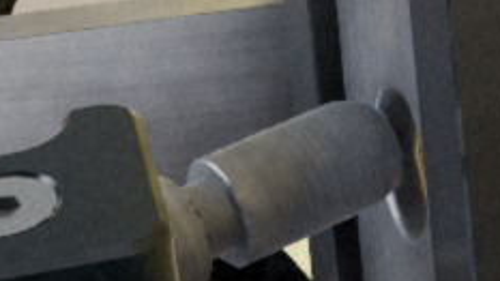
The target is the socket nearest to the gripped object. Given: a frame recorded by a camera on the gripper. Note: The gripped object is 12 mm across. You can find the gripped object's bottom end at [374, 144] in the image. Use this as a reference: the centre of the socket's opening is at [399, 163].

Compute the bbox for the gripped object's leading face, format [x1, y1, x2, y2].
[344, 96, 406, 191]
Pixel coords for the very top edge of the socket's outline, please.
[387, 87]
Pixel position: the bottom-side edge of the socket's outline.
[411, 240]
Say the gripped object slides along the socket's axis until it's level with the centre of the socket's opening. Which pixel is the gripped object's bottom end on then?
[395, 141]
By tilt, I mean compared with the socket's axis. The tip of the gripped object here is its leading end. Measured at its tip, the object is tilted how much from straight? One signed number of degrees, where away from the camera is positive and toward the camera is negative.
+14°
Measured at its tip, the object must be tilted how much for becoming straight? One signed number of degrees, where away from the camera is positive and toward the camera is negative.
-14°
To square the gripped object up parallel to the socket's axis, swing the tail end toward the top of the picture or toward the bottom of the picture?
up
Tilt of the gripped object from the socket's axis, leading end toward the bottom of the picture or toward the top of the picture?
up
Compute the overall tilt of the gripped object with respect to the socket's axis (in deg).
20
